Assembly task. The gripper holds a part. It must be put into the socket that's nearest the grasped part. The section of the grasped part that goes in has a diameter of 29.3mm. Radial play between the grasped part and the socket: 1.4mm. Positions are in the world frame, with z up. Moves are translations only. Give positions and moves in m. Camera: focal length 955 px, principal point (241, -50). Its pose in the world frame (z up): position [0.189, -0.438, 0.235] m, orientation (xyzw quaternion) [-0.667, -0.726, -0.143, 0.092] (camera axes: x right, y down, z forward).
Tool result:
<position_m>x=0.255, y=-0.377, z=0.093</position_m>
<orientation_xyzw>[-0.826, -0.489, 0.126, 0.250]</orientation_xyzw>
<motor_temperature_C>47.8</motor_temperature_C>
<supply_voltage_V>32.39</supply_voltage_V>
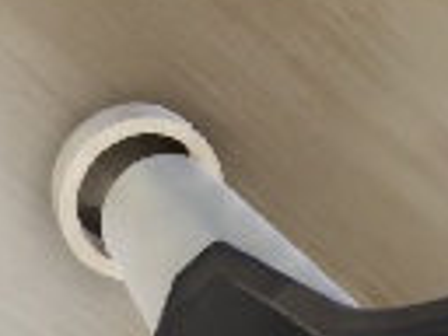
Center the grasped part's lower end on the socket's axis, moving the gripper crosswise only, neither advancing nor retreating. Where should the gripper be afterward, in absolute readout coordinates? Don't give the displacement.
x=0.255, y=-0.379, z=0.093
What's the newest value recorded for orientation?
[-0.826, -0.489, 0.126, 0.250]
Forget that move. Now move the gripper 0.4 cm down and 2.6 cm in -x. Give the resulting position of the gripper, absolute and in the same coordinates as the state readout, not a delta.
x=0.229, y=-0.377, z=0.089
